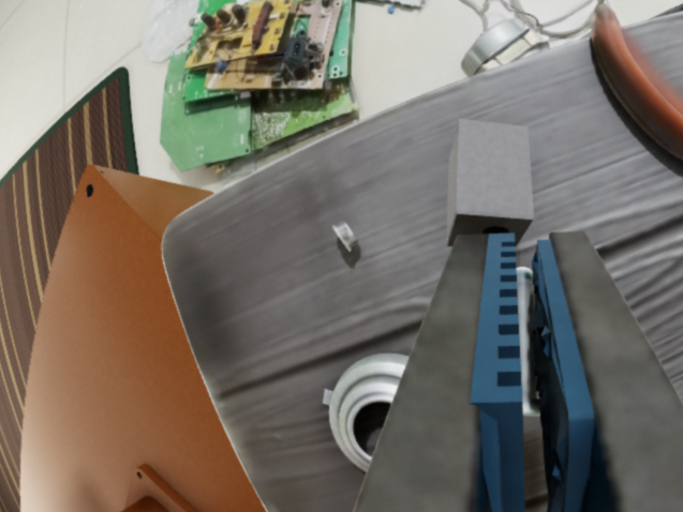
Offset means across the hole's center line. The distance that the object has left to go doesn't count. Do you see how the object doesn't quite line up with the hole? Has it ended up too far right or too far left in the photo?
It's ended up too far right.
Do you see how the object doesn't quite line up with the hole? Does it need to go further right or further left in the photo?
It needs to go further left.
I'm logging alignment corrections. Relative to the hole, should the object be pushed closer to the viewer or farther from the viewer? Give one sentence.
It should be pushed closer to the viewer.
